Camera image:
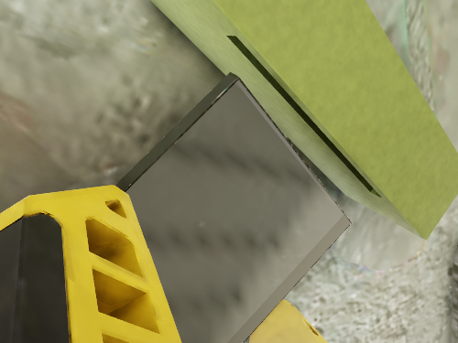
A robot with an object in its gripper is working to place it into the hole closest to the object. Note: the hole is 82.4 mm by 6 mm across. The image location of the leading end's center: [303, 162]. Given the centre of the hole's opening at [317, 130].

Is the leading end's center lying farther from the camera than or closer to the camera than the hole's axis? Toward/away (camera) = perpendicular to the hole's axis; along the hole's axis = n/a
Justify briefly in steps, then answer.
Leading end at [303, 162], hole at [317, 130]
Gap along the axis ≈ 10.3 mm
Pushed straight in, it lands at [323, 137]
Its miss has a component of 2.0 px farther from the camera
Scale that way ≈ 0.73 px/mm
Offset = 2.0 / 0.73 = 2.7 mm
Answer: Farther
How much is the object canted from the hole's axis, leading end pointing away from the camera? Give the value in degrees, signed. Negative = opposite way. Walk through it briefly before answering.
Leading end at [303, 162]
50 mm back along its center line: [189, 282]
If it were straight, that would be at [202, 295]
The difference has a component of 0.4 px farther from the camera
At about 0.98 px/mm, that's 0.4 / 0.98 = 0.4 mm
Its tail end leans asin(0.4 / 50) = 0° that way
Answer: 0
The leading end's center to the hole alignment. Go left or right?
Left
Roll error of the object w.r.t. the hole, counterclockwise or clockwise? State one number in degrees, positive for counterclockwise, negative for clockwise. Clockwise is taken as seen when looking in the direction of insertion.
-9
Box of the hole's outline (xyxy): [226, 35, 382, 198]
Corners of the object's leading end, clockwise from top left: [230, 71], [239, 77], [352, 222], [343, 215]
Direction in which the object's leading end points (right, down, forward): [0.70, -0.71, 0.12]
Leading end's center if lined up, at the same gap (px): [297, 156]
